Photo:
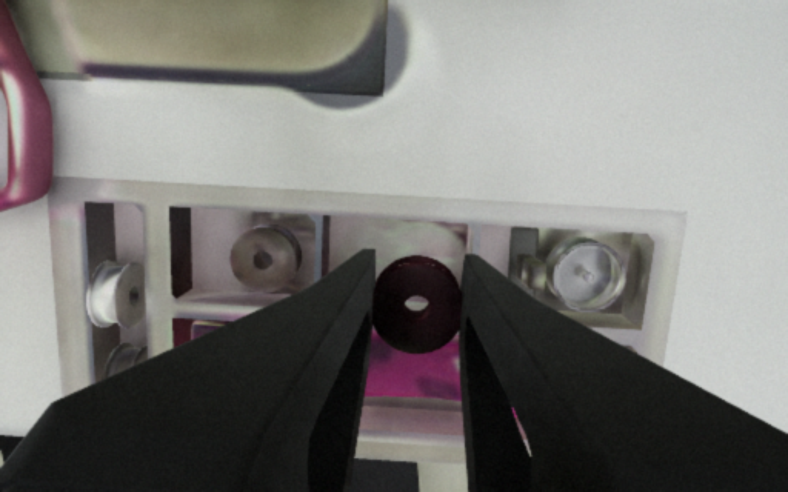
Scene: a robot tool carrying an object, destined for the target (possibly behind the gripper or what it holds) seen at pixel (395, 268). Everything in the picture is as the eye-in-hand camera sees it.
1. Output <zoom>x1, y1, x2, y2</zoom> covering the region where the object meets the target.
<zoom>230, 90, 530, 390</zoom>
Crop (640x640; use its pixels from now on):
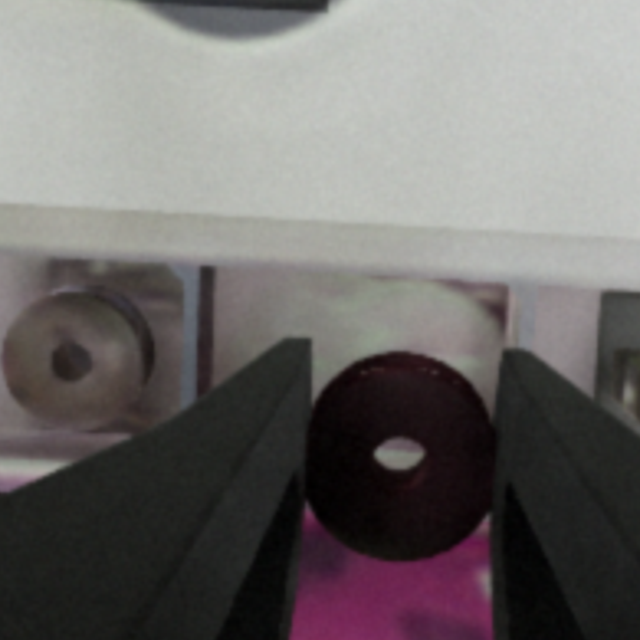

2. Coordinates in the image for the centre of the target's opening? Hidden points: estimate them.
(354, 378)

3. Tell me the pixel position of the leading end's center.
(399, 443)

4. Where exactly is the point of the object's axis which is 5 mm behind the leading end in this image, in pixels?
(399, 456)

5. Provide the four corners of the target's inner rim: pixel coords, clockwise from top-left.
(198, 264), (523, 283), (506, 489), (192, 470)

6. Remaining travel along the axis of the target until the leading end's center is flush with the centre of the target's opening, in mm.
Unclear when looking along the axis: roughly 29 to 45 mm. A look from the side would help.

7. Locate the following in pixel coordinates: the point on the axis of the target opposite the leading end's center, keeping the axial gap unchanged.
(347, 444)

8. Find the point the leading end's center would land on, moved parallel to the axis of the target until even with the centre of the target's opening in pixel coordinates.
(395, 377)
